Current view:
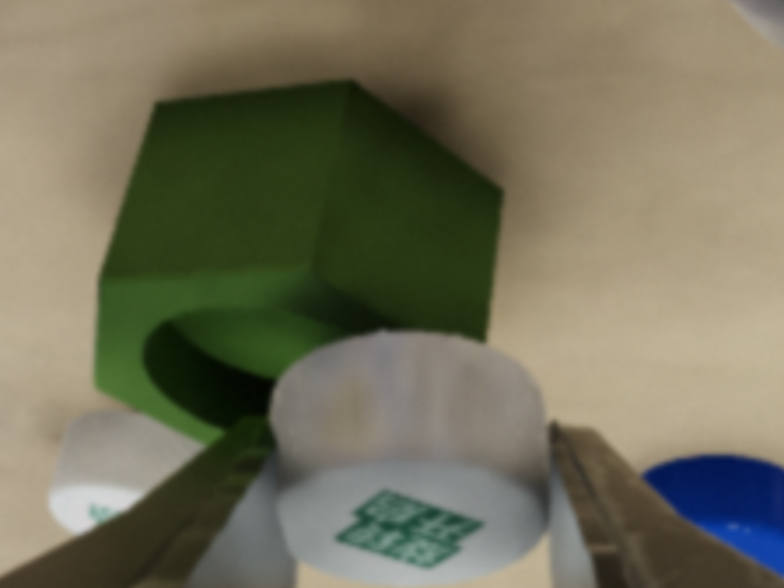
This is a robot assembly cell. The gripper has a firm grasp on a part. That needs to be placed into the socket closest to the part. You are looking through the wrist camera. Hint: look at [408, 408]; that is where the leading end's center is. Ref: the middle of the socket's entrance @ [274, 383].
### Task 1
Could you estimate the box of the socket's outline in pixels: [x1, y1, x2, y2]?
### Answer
[142, 307, 409, 447]

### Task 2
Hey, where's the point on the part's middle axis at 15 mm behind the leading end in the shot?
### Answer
[408, 529]

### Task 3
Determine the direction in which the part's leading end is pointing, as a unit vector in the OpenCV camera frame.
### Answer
[-0.03, -0.77, 0.64]

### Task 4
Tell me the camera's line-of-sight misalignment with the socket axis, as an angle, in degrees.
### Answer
61°

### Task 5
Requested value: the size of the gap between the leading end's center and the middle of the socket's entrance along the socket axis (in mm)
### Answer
3.6 mm

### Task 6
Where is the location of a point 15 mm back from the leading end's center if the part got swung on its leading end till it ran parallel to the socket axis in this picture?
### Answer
[390, 532]

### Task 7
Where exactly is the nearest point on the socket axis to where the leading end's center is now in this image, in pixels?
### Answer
[268, 410]

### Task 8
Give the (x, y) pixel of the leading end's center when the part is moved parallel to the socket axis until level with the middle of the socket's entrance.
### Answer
[412, 380]

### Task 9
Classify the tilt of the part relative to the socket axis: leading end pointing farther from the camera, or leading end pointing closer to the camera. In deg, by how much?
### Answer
Farther, 5°

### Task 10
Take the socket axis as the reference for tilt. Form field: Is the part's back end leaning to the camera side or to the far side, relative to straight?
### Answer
The back end leans 5° to the camera side.

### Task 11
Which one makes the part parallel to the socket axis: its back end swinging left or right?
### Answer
Left

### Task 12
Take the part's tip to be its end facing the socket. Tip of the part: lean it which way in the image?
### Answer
Right

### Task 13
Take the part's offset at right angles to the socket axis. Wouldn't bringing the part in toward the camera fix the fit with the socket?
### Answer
No
